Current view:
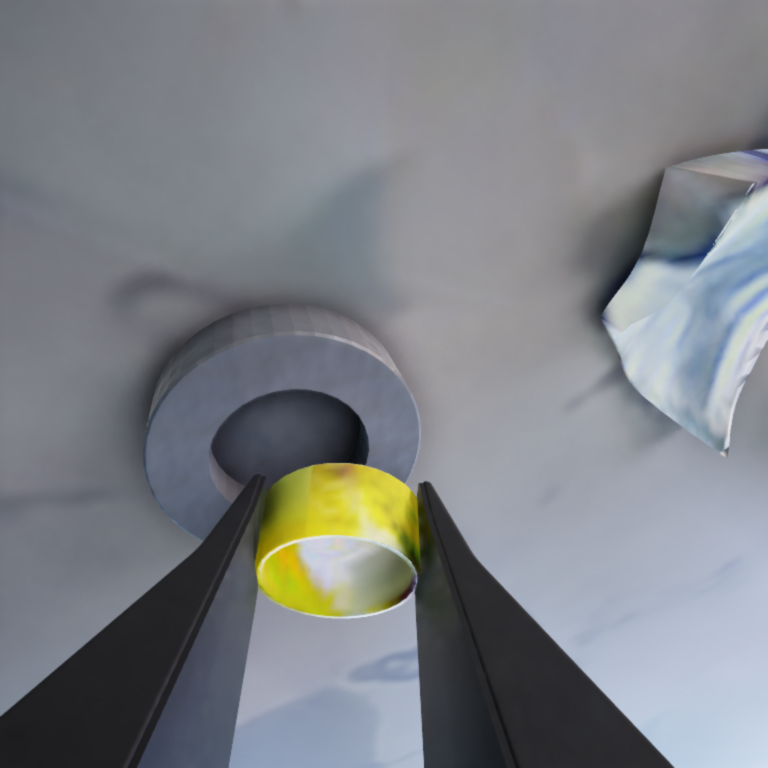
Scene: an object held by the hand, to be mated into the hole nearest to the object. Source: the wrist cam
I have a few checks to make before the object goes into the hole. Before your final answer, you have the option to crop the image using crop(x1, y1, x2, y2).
crop(170, 270, 520, 620)
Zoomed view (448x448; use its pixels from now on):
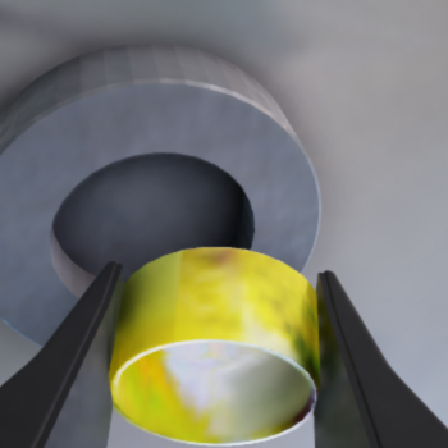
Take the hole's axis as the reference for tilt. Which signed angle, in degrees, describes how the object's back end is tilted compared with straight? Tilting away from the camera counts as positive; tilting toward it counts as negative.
+9°
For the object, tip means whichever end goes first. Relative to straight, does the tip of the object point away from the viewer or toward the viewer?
toward
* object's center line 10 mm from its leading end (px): (217, 356)
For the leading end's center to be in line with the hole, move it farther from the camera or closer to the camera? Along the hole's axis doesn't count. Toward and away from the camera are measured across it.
closer
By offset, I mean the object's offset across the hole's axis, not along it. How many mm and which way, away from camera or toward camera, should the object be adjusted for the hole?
6.2 mm toward the camera.
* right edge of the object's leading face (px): (321, 306)
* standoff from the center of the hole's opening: 17.6 mm
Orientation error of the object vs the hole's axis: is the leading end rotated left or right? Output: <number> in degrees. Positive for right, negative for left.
15
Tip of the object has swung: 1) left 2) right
2
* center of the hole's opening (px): (156, 240)
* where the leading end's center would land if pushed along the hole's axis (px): (204, 252)
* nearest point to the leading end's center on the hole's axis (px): (166, 298)
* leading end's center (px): (220, 309)
